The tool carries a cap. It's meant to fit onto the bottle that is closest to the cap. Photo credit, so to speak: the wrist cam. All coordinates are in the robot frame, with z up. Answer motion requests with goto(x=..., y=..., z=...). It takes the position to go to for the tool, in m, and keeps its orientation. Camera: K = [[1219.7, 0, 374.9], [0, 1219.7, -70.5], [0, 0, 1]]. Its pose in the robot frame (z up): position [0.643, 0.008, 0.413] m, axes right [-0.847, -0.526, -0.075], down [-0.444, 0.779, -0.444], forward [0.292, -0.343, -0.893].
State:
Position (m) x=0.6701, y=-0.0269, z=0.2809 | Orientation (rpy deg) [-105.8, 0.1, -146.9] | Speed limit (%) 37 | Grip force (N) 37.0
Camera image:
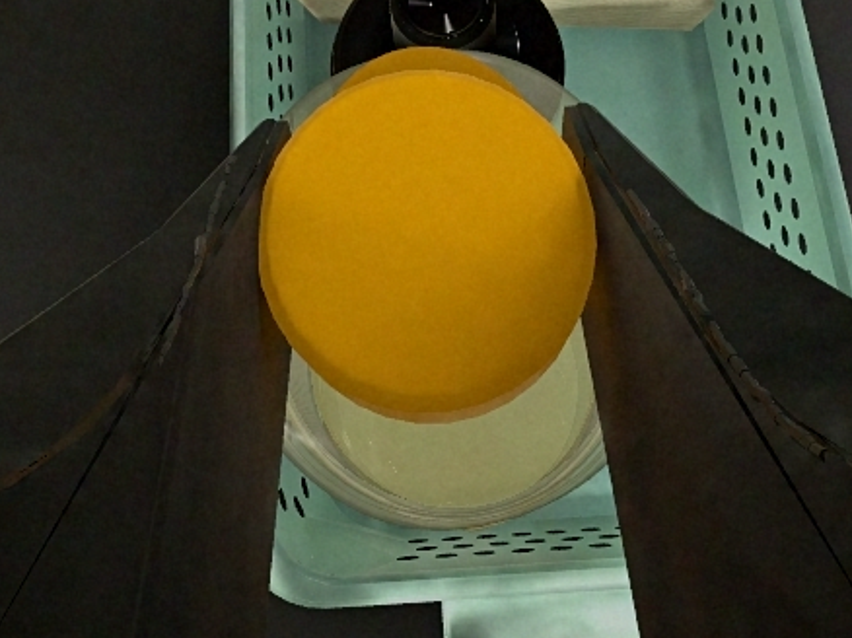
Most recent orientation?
[-105.8, 0.1, -146.9]
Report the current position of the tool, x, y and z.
x=0.6701, y=-0.0269, z=0.2809
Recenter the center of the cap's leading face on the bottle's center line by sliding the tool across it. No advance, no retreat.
goto(x=0.6802, y=-0.0413, z=0.2809)
